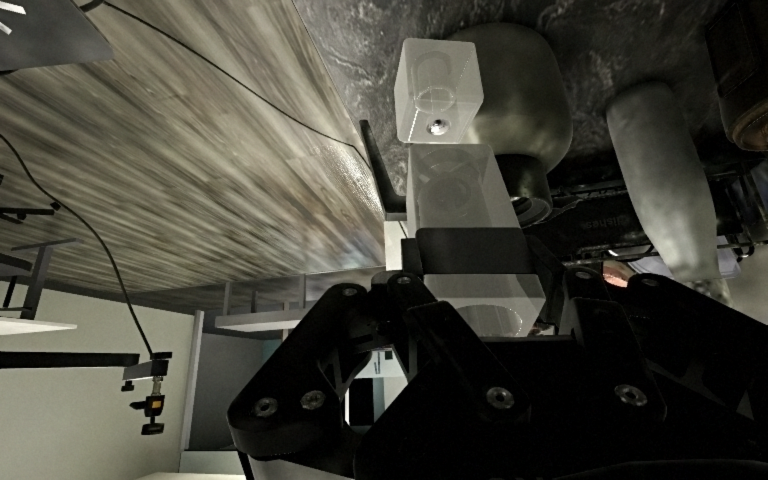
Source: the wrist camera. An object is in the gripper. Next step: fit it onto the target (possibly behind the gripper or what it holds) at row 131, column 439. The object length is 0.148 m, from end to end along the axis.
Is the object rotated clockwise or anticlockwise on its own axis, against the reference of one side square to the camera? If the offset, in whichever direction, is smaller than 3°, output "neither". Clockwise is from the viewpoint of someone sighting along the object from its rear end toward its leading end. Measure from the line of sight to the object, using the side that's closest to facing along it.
Clockwise
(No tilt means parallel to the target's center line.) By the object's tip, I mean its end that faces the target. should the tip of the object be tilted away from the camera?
no
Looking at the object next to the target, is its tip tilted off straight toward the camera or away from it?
Its tip is tilted off away from the camera.
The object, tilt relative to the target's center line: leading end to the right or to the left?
Left
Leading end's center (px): (445, 176)
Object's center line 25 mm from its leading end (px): (450, 203)
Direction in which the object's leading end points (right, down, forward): [0.00, -0.73, 0.68]
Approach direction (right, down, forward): [-0.05, -0.94, 0.34]
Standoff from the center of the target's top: 33.5 mm
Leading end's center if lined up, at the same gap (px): (444, 177)
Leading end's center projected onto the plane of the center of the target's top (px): (440, 130)
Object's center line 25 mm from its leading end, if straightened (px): (450, 213)
